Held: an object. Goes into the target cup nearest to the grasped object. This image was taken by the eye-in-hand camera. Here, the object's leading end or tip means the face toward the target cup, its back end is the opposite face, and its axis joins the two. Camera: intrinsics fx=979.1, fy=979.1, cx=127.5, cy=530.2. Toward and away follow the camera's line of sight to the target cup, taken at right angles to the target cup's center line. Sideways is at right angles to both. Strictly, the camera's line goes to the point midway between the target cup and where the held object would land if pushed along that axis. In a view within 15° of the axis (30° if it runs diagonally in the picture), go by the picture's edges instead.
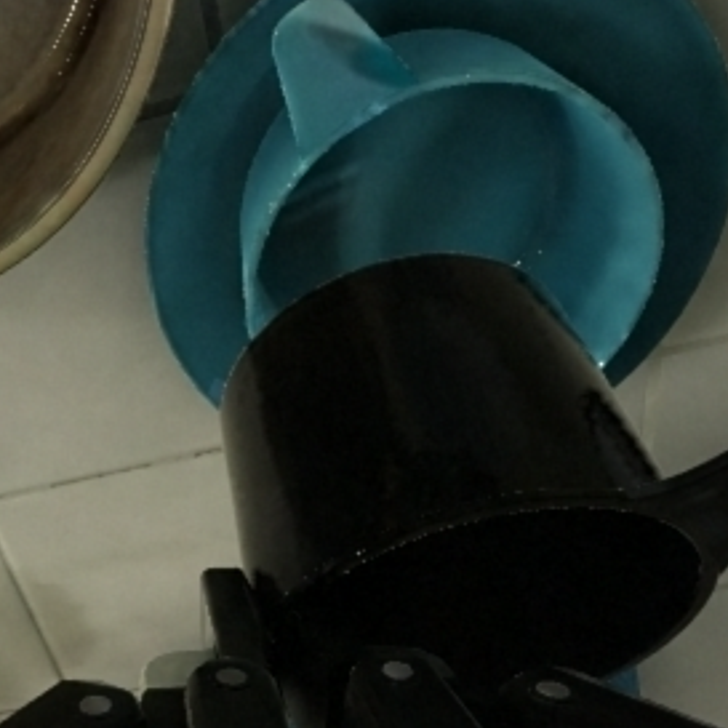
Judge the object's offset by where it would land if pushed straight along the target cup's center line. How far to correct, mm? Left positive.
-19.7 mm

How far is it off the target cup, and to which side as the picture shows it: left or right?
19.7 mm to the left

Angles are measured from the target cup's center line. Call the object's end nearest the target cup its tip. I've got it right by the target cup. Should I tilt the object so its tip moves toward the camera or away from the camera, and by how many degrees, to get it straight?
Tip away from the camera, 14°

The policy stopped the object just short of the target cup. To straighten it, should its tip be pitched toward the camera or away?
Its tip should be pitched away from the camera.
